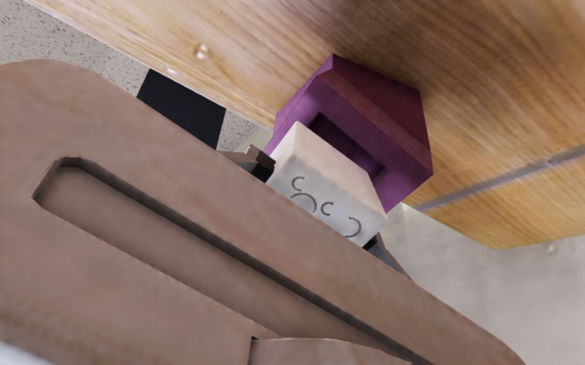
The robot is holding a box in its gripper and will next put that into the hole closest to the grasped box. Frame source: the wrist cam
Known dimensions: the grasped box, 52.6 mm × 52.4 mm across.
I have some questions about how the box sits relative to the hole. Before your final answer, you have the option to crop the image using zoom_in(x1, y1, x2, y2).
zoom_in(190, 30, 440, 280)
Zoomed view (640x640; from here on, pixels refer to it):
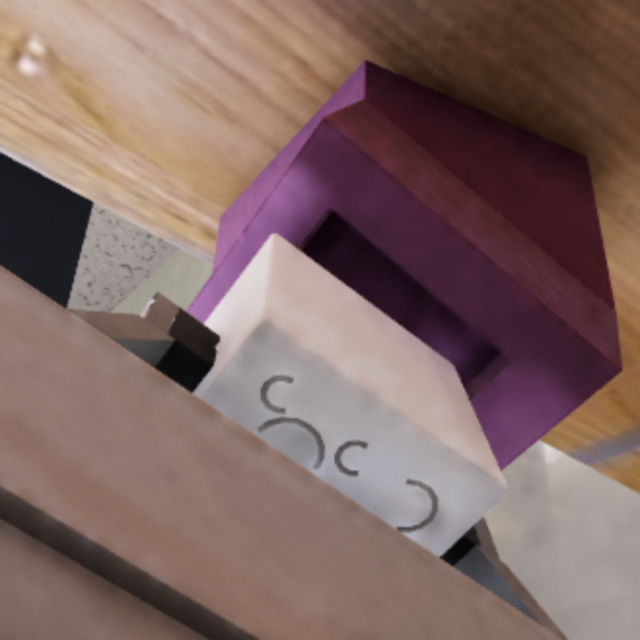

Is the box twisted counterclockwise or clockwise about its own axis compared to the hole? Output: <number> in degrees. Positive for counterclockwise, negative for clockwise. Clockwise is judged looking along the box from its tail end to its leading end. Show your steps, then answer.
Across its leading end, its midline runs from [205, 320] to [381, 443]
Matched to the hole, that would run from [204, 322] to [382, 442]
So it's rolled about 1° clockwise
So: -1

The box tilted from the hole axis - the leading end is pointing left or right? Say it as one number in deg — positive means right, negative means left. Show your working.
Leading end at [296, 384]
30 mm back along its center line: [296, 447]
If it were straight, that would be at [251, 444]
The difference has a component of 43.0 px right
At about 4.74 px/mm, that's 43.0 / 4.74 = 9.1 mm
Its tail end leans asin(9.1 / 30) = 18° that way, so its leading end points left
So: -18
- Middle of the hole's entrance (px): [348, 363]
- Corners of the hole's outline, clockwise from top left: [329, 206], [512, 361], [364, 498], [206, 365]
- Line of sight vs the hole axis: 27 degrees
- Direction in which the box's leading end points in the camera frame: [0.04, -0.43, 0.90]
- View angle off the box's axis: 25 degrees
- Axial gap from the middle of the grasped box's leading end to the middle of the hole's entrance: 16.5 mm
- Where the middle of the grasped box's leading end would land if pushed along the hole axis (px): [316, 357]
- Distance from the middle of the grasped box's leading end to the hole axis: 8.3 mm
